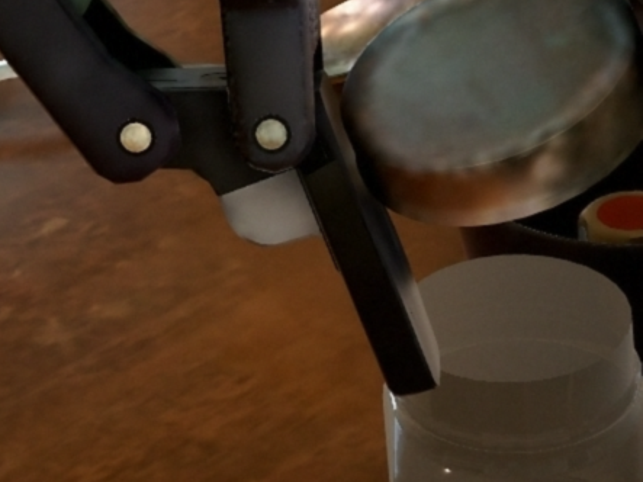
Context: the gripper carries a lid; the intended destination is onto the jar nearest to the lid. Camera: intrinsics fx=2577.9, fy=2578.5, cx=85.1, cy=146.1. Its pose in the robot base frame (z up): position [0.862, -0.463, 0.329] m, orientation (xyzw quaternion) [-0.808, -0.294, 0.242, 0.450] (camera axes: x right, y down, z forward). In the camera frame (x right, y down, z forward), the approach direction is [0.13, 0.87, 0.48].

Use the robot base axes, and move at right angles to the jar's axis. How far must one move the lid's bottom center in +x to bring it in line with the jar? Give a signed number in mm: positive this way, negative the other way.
-6

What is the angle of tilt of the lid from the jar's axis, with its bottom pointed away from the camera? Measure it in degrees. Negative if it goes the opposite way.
10

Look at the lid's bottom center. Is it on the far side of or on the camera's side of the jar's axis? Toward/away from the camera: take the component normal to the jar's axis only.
Camera's side

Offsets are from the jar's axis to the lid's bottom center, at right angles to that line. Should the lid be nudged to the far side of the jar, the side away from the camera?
Yes

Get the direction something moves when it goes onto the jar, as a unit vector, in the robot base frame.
[0.00, 0.00, -1.00]

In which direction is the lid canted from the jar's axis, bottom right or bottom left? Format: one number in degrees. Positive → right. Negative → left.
14

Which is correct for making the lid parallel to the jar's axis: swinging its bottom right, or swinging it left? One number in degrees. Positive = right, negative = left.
-14

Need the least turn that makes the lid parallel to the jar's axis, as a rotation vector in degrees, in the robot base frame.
[-16, 5, 0]

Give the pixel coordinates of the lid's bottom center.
(507, 120)

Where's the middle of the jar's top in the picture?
(512, 314)

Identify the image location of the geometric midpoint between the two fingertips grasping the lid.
(588, 328)

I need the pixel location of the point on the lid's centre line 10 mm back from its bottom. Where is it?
(487, 68)

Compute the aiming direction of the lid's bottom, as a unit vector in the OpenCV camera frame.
[0.38, 0.74, 0.56]

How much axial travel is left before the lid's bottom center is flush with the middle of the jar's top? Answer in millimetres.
39 mm

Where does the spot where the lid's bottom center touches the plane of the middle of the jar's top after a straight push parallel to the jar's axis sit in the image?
(519, 345)
